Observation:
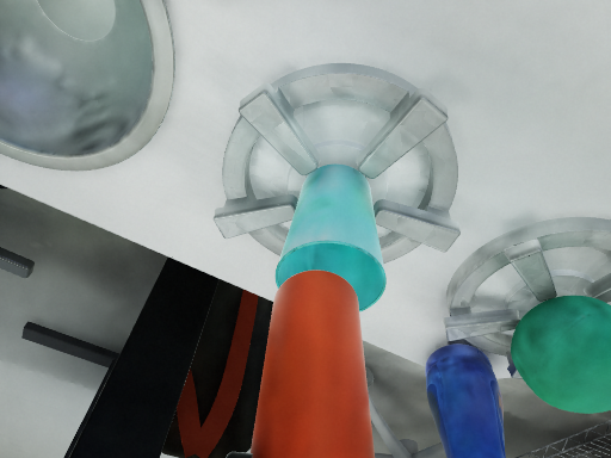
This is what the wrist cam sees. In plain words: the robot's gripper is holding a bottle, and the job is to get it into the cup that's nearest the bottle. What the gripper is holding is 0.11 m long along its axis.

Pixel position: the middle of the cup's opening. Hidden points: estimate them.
[329, 282]
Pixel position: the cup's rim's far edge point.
[326, 315]
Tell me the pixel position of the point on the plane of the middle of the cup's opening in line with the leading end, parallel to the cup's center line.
[317, 282]
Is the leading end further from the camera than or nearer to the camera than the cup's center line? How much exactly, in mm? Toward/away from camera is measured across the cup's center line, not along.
1 mm further
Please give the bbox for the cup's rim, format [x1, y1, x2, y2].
[278, 243, 382, 314]
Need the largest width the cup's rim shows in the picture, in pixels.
105
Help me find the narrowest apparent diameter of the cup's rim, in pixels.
71
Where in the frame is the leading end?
[315, 303]
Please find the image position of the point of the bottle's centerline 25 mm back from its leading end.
[316, 346]
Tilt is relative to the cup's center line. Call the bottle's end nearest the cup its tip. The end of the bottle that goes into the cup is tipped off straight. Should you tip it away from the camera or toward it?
toward
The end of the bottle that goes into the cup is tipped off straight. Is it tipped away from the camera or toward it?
away
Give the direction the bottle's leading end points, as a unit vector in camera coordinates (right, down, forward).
[0.01, -0.46, 0.89]
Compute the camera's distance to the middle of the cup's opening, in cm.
17.9 cm
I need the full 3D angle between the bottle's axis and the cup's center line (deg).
14
